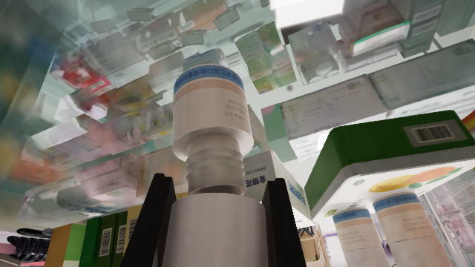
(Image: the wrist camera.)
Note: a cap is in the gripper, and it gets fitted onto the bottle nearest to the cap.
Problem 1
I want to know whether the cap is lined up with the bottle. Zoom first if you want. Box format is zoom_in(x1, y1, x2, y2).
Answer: zoom_in(160, 107, 320, 267)
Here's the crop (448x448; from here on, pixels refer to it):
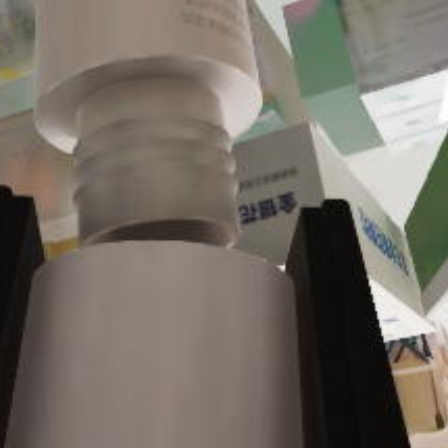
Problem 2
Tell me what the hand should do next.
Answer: Tilt the cap's back end 8° right and 4° farther from the camera, pivoting on its leading end. Then guide it straight on.
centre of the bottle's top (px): (160, 244)
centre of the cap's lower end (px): (164, 288)
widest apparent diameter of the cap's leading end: 263 px
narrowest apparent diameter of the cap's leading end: 85 px
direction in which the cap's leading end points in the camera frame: [0.01, -0.82, 0.58]
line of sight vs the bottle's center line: 72°
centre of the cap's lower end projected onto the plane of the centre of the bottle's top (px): (161, 245)
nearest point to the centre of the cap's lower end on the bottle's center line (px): (164, 288)
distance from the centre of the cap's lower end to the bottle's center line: 0 mm
